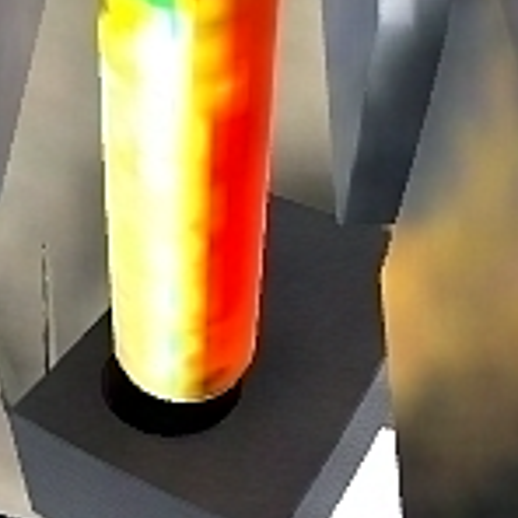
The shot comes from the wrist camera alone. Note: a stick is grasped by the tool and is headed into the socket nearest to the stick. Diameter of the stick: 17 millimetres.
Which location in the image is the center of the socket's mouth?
(171, 381)
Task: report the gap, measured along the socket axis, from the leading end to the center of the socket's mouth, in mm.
9.1
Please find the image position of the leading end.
(184, 356)
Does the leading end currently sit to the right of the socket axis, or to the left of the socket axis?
right
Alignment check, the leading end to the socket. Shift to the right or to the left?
left
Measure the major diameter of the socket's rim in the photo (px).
141
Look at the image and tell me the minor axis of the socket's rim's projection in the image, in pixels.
105
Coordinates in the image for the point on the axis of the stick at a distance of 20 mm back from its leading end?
(185, 253)
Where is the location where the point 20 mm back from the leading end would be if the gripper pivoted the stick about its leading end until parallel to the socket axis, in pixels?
(183, 256)
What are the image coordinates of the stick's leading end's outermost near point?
(185, 405)
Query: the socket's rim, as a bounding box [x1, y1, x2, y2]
[100, 330, 241, 436]
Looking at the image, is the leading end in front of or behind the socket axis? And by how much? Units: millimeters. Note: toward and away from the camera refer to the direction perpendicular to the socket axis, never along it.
2.2 mm in front
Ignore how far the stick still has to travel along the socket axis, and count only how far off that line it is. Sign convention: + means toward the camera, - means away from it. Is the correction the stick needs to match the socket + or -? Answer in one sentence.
The correction is -.
